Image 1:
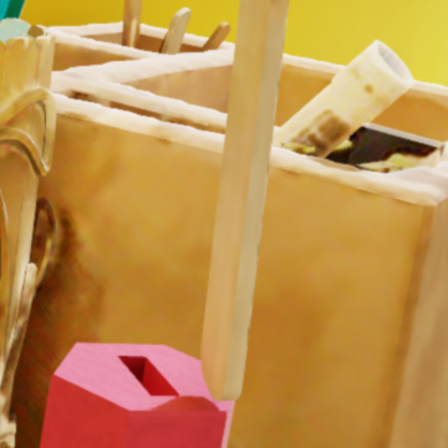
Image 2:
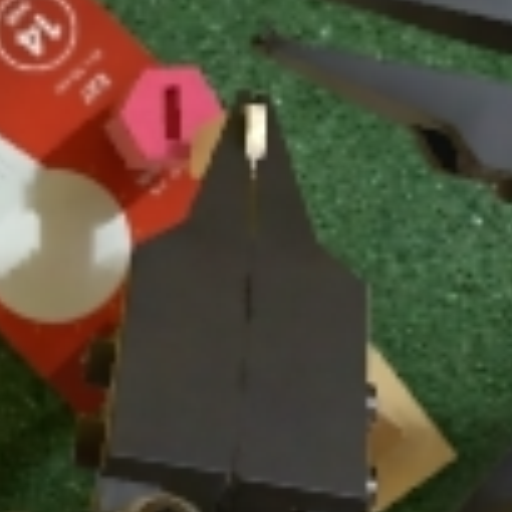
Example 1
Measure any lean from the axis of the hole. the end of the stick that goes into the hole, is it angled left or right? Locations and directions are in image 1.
right
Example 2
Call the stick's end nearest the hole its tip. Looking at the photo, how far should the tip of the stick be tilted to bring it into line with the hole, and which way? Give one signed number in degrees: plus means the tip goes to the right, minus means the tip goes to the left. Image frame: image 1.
-3.5°
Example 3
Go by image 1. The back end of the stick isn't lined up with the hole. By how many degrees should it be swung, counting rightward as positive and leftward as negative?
+3.5°
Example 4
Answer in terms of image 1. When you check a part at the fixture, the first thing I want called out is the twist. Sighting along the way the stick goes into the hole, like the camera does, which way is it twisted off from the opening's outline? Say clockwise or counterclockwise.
clockwise
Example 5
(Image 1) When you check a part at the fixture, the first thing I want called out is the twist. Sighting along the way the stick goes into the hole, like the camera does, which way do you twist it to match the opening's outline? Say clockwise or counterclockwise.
counterclockwise
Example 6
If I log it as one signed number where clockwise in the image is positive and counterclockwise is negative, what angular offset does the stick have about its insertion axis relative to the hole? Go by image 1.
6.8°
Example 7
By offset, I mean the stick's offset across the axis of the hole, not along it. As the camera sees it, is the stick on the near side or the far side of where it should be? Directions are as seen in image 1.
the near side
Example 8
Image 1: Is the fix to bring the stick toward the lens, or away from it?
Away from the lens, 6 mm.
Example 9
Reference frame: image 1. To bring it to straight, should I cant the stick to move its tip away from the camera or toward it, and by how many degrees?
Tip toward the camera, 4.6°
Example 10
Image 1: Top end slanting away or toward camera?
toward
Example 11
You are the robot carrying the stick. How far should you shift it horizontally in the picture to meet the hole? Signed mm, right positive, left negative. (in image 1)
-8 mm
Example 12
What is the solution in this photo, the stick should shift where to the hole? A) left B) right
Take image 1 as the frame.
A
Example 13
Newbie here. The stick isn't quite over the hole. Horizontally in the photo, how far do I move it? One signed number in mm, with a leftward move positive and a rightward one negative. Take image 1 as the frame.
+8 mm
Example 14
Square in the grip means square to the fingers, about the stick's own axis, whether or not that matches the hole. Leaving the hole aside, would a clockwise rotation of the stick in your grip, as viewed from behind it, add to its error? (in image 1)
No
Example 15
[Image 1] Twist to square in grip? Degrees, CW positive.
+3.1°
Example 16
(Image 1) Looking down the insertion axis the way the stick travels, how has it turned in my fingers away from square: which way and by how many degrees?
Counterclockwise, 3.1 degrees
